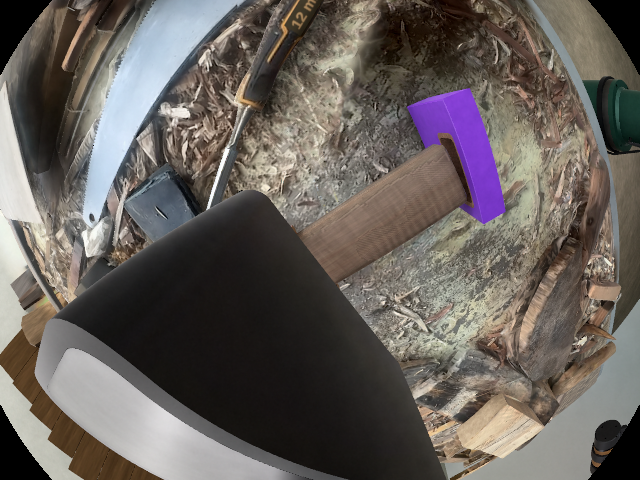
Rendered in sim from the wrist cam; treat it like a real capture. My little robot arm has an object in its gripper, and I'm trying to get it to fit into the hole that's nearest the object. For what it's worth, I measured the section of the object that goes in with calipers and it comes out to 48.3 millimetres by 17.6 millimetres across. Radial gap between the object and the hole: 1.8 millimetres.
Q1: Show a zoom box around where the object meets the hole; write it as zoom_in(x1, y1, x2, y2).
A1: zoom_in(250, 60, 530, 340)
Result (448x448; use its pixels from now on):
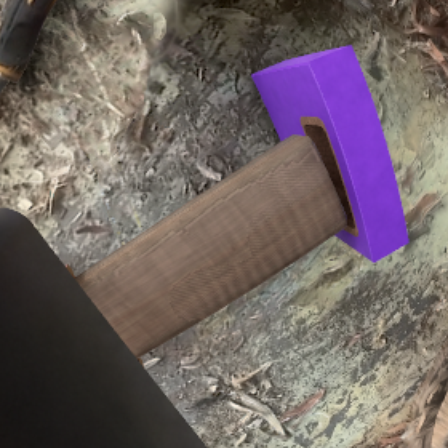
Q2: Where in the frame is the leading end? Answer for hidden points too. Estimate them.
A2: (324,178)
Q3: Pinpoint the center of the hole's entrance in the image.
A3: (330,176)
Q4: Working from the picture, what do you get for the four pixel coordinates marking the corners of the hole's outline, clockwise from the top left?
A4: (302,123), (323,126), (356,231), (335,218)
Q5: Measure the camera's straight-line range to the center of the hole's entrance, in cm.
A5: 19.4 cm
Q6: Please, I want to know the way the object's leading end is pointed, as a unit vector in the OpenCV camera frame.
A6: [0.82, -0.53, -0.22]
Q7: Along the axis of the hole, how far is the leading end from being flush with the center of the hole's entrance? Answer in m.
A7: 0.0044 m
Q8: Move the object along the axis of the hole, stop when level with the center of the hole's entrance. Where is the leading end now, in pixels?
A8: (331,174)
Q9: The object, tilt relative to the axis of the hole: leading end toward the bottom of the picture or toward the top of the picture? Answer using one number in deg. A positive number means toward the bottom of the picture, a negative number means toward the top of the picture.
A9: -6
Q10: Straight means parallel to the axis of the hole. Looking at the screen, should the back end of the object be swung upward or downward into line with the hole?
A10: upward
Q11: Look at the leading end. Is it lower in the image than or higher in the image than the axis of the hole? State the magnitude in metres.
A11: 0.0005 m higher
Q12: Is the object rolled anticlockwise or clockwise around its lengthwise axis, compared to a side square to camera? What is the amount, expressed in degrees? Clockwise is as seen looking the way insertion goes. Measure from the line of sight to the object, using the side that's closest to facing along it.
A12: 25° clockwise
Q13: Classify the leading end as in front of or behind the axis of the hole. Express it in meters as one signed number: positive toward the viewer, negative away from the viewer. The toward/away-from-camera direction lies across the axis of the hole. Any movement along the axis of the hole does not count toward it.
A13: 0.0021
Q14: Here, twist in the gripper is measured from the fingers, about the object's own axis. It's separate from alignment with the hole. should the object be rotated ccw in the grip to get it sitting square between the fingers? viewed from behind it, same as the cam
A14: yes
